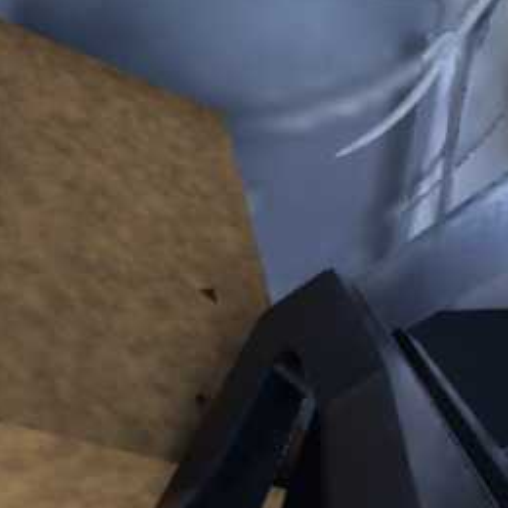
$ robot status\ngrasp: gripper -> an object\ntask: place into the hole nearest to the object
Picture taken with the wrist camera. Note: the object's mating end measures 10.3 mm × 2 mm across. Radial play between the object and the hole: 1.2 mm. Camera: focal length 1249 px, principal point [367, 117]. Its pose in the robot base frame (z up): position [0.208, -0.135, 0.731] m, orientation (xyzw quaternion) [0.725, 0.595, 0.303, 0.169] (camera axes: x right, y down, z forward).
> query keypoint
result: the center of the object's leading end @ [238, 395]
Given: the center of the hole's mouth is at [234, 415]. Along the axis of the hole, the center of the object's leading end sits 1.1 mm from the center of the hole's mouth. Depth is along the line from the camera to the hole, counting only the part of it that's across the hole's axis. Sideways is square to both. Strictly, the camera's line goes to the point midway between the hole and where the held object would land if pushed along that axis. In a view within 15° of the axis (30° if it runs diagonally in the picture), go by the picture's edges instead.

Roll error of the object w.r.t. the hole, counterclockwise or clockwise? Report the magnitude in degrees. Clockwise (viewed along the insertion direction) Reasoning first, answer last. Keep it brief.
Across its leading end, its midline runs from [216, 378] to [259, 413]
Matched to the hole, that would run from [216, 383] to [259, 407]
So it's rolled about 13° clockwise
Answer: clockwise, 13°
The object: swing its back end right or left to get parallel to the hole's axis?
left
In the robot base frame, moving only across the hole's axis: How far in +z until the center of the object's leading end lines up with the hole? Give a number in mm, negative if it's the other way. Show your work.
Move right ≈ 1.4 mm, along [0.53, 0.57, 0.63]
Move away from the camera ≈ -2.5 mm, along [0.43, 0.46, -0.78]
z: 1.4 × 0.63 + -2.5 × -0.78 = 2.8 mm
Answer: +2.8
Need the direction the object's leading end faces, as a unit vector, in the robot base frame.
[0.53, -0.84, -0.10]
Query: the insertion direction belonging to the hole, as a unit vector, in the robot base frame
[0.73, -0.69, 0.00]
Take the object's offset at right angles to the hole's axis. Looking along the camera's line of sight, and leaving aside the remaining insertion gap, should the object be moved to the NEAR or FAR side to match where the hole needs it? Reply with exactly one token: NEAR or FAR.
NEAR
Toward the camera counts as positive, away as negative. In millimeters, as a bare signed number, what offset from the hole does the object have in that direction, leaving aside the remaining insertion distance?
-2.5
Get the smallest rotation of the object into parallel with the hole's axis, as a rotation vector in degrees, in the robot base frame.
[-4, -4, 14]
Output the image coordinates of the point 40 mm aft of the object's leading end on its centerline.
[458, 256]
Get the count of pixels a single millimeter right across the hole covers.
7.0
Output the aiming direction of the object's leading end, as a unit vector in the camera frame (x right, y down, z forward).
[-0.78, 0.54, 0.32]
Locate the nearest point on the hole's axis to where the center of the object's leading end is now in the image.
[238, 410]
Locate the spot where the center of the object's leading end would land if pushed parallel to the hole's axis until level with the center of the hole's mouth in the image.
[234, 400]
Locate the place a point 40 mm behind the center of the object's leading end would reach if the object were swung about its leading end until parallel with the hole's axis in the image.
[401, 206]
